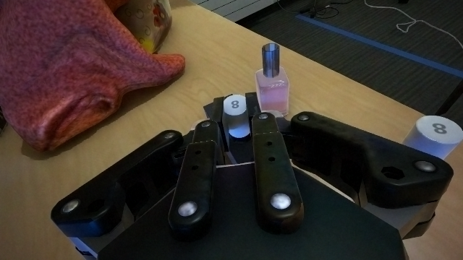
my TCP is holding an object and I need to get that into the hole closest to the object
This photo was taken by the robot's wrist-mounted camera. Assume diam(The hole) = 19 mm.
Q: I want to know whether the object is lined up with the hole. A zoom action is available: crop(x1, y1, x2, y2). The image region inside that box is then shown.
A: crop(190, 80, 290, 180)
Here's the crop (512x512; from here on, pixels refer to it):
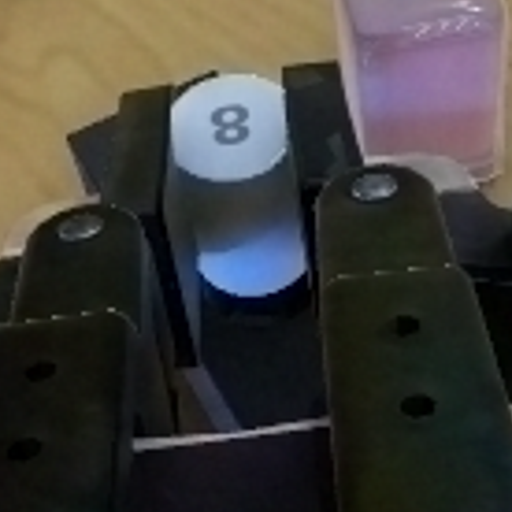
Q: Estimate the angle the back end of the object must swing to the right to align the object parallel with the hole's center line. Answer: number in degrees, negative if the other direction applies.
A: 0
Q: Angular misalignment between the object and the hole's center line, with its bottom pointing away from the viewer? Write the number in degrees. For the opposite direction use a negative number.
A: 9
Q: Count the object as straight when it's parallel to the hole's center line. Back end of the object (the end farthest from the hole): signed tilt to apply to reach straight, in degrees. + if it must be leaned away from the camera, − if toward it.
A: 9°
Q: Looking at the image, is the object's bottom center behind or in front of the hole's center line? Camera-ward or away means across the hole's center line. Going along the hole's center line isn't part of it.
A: In front
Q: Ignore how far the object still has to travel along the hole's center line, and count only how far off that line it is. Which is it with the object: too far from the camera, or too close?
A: Too close to the camera, 3.4 mm.
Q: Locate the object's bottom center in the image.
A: [254, 242]
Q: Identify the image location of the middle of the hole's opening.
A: [263, 275]
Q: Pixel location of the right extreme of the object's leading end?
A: [315, 230]
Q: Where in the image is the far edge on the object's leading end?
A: [244, 193]
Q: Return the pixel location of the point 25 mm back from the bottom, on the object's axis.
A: [232, 137]
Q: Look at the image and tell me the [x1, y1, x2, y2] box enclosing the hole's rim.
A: [202, 229, 325, 325]
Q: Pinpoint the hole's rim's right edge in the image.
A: [324, 263]
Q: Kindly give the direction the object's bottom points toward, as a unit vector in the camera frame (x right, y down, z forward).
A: [0.14, 0.52, 0.84]
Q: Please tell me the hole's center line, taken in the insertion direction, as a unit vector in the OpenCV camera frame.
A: [0.16, 0.64, 0.75]
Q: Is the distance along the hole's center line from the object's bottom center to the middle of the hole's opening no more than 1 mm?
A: No
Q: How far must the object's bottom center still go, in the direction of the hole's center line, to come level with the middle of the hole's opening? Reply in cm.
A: 1.18 cm
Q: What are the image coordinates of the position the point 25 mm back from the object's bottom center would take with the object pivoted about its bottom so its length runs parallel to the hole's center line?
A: [228, 115]
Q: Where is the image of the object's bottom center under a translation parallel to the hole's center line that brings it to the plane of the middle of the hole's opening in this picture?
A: [264, 293]
